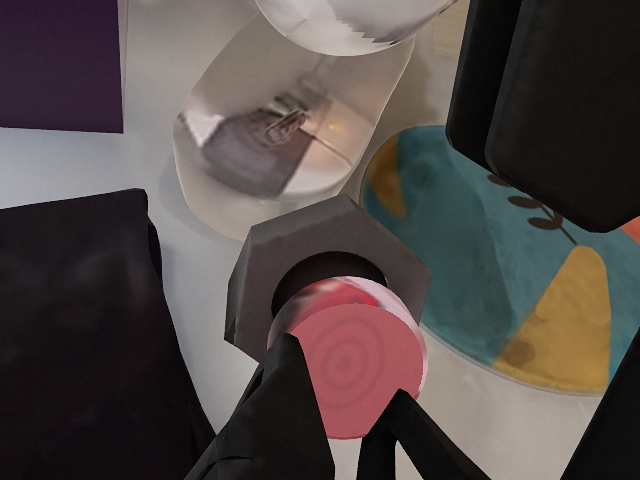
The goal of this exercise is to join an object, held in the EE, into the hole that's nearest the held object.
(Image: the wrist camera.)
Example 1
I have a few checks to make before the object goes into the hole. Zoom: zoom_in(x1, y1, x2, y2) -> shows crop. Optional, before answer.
zoom_in(210, 170, 490, 450)
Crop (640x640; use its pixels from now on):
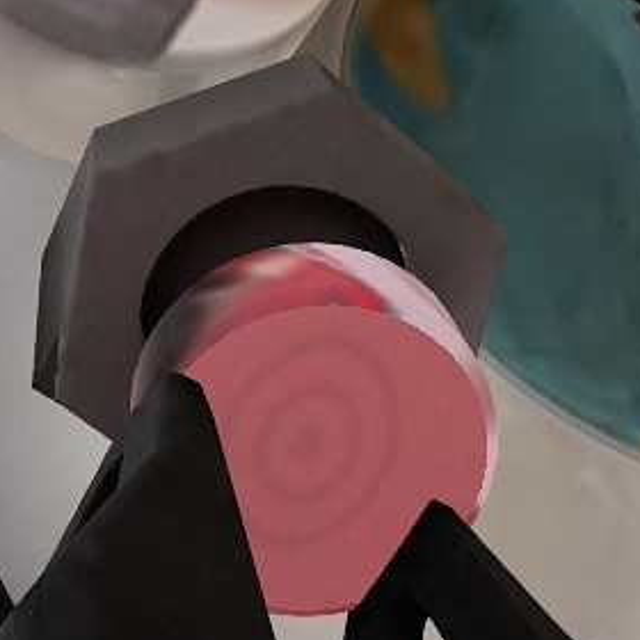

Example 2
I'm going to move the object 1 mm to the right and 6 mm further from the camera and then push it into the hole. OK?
Yes. It's already straight, so go ahead.

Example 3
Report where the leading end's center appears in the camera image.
(300, 397)

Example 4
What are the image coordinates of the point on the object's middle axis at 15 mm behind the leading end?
(316, 451)

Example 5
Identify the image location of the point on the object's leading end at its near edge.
(254, 247)

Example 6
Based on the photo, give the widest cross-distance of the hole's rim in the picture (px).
283 px

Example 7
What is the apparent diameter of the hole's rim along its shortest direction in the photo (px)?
257 px

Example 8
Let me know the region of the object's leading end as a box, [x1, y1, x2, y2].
[132, 240, 464, 542]

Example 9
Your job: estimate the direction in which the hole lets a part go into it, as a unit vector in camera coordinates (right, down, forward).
[-0.10, -0.29, 0.95]

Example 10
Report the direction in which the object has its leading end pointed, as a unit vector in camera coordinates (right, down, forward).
[-0.10, -0.29, 0.95]

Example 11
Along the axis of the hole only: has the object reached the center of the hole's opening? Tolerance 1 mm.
no

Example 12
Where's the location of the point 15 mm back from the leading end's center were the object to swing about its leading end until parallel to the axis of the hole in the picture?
(316, 450)

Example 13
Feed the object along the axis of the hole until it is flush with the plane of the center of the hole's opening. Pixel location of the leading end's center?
(267, 287)

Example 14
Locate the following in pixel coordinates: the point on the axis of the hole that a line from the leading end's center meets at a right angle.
(316, 435)

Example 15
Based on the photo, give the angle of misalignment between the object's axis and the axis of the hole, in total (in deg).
0.2 deg
